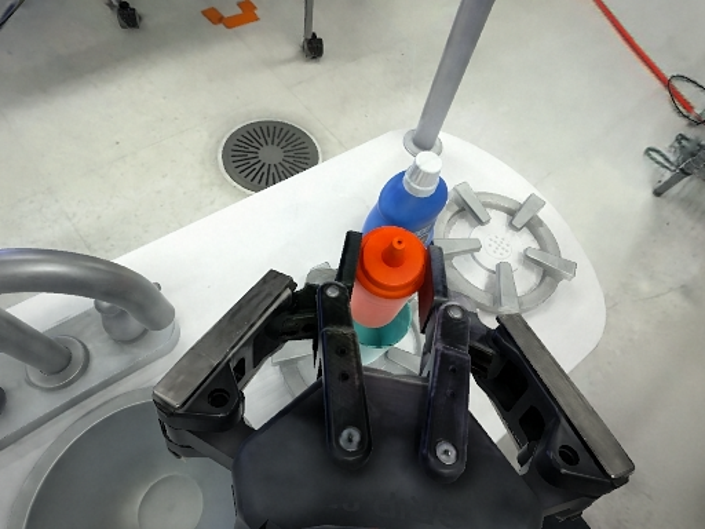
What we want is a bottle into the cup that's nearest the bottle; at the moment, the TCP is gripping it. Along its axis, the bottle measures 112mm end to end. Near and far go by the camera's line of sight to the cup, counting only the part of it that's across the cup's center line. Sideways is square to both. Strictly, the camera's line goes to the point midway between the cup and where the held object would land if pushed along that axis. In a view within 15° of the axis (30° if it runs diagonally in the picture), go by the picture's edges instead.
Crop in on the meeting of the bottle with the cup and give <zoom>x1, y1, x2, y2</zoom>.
<zoom>280, 160, 570, 450</zoom>
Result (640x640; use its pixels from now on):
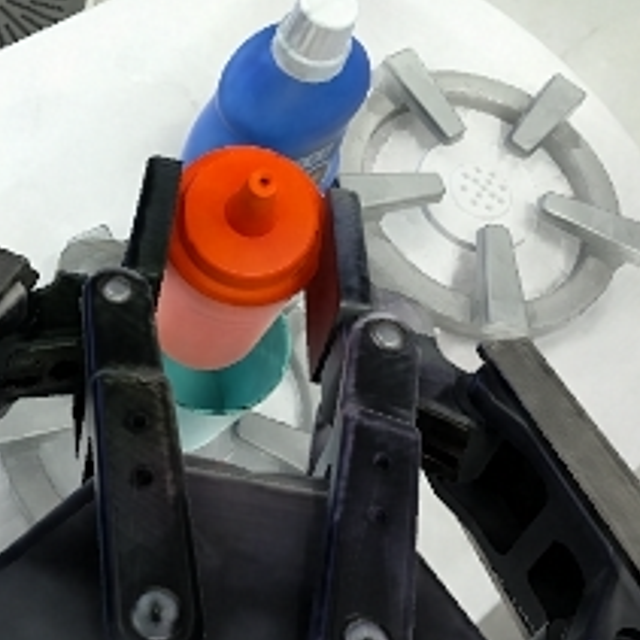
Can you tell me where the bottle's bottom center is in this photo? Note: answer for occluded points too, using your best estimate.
[205, 311]
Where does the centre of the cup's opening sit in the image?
[212, 336]
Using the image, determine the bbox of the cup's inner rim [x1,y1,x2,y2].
[136, 266, 286, 410]
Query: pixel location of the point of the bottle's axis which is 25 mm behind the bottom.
[214, 291]
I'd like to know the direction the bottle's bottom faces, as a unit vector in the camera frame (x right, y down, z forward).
[-0.05, 0.30, 0.95]
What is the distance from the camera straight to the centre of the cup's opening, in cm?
27.9 cm
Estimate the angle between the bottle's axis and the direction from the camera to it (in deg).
13.6°
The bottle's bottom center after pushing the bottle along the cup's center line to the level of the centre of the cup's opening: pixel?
[200, 320]
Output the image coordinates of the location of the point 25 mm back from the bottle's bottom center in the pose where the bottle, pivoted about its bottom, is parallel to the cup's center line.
[222, 276]
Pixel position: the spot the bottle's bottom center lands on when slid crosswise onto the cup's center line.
[216, 327]
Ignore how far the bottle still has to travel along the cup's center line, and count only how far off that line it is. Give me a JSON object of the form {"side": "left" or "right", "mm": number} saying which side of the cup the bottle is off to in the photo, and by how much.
{"side": "left", "mm": 5.1}
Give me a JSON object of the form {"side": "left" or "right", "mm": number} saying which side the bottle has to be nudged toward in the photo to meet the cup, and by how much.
{"side": "right", "mm": 5.1}
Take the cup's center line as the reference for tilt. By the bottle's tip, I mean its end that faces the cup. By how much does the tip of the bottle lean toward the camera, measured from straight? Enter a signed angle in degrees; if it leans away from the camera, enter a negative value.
-11.5°
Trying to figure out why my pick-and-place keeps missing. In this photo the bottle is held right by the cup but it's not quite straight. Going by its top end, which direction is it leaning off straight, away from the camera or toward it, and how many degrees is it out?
Toward the camera, 11.5°
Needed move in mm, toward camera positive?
2.7 mm
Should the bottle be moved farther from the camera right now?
No
